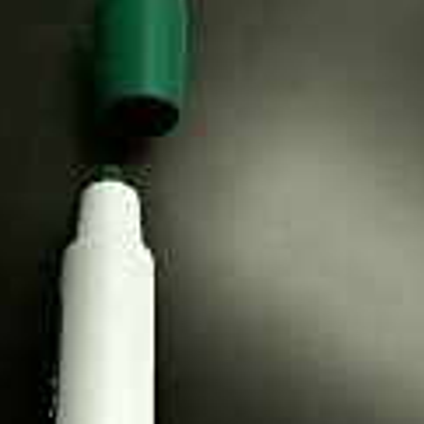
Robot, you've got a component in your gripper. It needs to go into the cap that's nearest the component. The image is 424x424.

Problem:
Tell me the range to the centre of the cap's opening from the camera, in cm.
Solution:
15.0 cm
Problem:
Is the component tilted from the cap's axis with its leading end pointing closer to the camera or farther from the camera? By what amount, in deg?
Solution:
14° farther
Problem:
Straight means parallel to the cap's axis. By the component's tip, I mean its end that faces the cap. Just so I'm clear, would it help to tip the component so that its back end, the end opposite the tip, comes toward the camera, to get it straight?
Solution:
No
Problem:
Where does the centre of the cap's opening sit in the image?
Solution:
(139, 119)
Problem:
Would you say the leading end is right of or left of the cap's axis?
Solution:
Left
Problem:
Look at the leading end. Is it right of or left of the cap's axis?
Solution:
Left
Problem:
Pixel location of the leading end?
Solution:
(111, 168)
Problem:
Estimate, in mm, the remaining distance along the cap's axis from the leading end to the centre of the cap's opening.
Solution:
10.3 mm
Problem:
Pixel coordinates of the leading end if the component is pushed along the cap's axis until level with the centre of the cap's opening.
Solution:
(112, 118)
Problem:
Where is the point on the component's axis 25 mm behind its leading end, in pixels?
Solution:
(107, 278)
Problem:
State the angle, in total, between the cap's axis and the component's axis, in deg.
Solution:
14
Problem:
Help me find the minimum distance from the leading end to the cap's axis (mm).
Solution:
5.4
